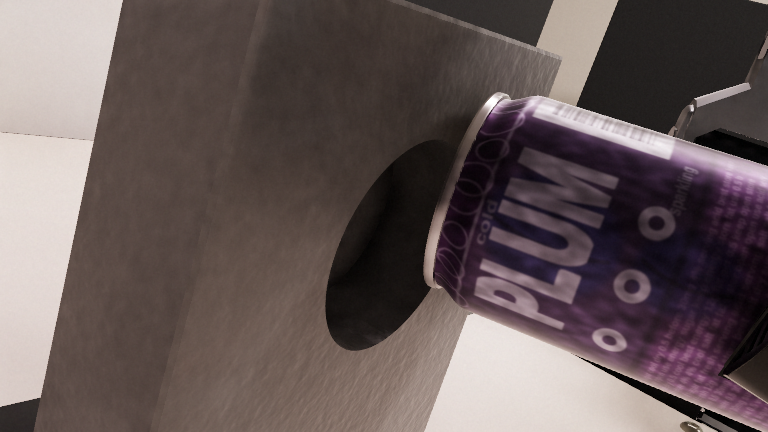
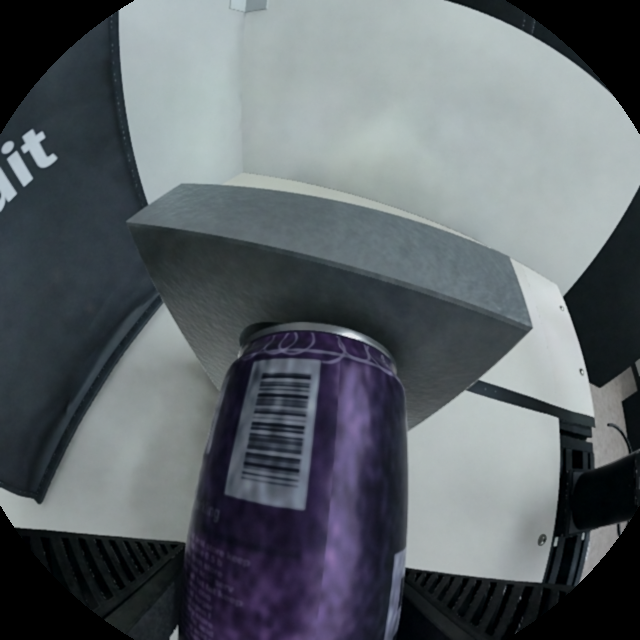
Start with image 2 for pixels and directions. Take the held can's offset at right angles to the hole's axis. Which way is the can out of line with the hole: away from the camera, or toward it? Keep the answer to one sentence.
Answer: It is out of line toward the camera.

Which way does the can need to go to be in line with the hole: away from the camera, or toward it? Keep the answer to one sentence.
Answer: It needs to go away from the camera.

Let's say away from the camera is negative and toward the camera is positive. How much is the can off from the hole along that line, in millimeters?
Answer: +20 mm

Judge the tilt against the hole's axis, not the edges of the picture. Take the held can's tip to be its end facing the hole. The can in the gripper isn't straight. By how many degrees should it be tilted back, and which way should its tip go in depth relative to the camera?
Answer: 4°, tip toward the camera

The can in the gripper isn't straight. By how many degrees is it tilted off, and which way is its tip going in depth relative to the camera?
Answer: 4°, tip away from the camera

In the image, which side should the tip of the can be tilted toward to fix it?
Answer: Right

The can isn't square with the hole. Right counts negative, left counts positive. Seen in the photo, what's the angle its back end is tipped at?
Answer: -13°

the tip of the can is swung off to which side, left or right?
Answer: left

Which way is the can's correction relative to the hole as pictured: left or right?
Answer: Left
